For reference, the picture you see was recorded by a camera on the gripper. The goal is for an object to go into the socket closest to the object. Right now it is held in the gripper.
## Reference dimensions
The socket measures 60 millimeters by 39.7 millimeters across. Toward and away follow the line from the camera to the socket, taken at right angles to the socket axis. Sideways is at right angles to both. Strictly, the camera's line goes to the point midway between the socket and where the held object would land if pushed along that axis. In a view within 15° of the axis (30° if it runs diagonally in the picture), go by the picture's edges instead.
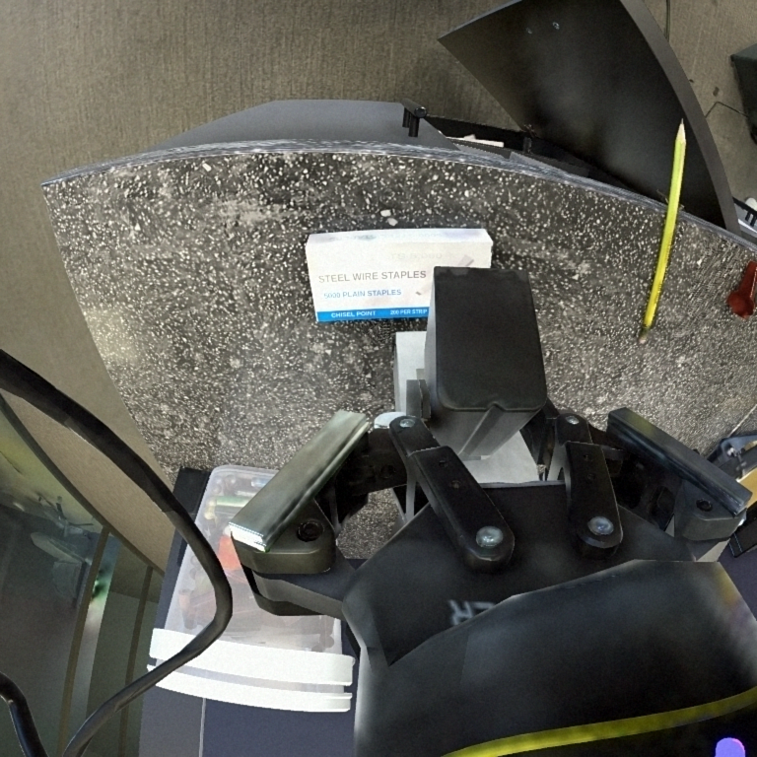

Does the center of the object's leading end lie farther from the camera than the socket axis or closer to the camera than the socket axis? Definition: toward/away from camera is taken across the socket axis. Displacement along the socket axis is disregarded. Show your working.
Leading end at (461, 401), socket at (454, 411)
Gap along the axis ≈ 19.5 mm
Pushed straight in, it lands at (456, 417)
Its miss has a component of 4.8 px closer to the camera
Scale that way ≈ 1.58 px/mm
Offset = 4.8 / 1.58 = 3.0 mm
Answer: closer
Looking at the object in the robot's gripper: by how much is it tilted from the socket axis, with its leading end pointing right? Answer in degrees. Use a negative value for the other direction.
-3
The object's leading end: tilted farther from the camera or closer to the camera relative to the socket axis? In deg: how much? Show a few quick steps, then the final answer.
If it were straight, the object would be seen about 29° from end-on
It's seen about 22° from end-on
Its tail end leans 29 - 22 = 7° closer to the camera, so its leading end points farther from the camera
Answer: 7° farther
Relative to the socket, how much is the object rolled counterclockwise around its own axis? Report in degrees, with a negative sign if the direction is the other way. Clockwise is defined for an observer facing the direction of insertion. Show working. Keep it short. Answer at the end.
Across its leading end, its midline runs from (424, 400) to (497, 401)
Matched to the socket, that would run from (424, 402) to (497, 399)
So it's rolled about 4° clockwise
Answer: -4
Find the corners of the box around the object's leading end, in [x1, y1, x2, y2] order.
[423, 349, 500, 457]
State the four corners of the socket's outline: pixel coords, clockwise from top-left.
(415, 368), (480, 366), (495, 459), (422, 463)
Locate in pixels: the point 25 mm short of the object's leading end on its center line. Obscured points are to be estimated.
(469, 382)
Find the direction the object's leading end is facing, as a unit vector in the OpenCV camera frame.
[0.05, 0.39, 0.92]
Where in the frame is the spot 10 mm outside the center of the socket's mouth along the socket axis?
(456, 403)
